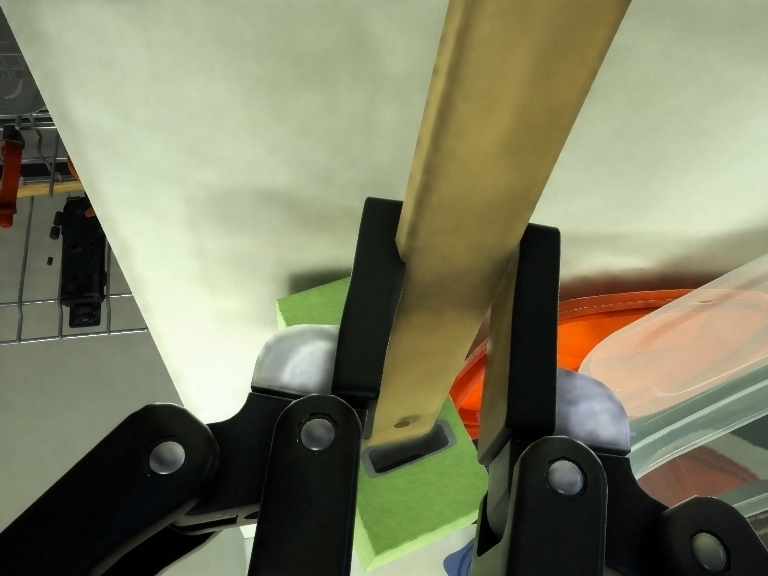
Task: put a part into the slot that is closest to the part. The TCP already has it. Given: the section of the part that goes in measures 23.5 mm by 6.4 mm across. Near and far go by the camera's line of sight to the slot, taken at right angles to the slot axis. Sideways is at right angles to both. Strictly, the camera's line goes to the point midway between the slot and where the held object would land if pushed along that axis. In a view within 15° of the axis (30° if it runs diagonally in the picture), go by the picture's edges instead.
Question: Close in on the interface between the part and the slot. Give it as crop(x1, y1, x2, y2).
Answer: crop(300, 310, 500, 510)
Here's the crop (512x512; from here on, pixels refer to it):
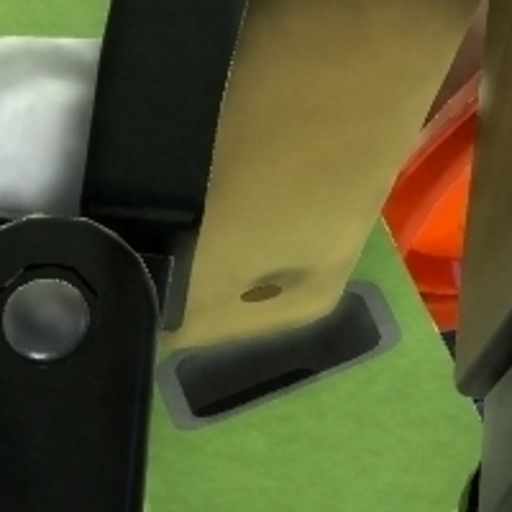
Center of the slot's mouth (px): (278, 352)
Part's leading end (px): (228, 315)
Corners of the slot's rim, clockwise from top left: (169, 358), (356, 284), (386, 345), (196, 424)
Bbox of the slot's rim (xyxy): [169, 284, 386, 424]
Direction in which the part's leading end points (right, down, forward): [-0.10, 0.51, 0.85]
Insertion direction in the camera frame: [-0.10, 0.49, 0.87]
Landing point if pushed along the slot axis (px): (216, 346)
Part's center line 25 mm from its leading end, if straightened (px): (255, 242)
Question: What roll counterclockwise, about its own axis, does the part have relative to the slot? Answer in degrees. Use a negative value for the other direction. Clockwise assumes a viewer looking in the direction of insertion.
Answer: -11.7
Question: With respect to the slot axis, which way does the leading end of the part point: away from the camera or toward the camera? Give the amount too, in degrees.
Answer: 1.3 deg toward
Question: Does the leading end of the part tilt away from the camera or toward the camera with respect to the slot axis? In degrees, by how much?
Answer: 1.3 deg toward
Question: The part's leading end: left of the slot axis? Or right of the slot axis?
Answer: Left
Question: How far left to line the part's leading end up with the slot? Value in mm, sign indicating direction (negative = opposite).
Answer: -7.2
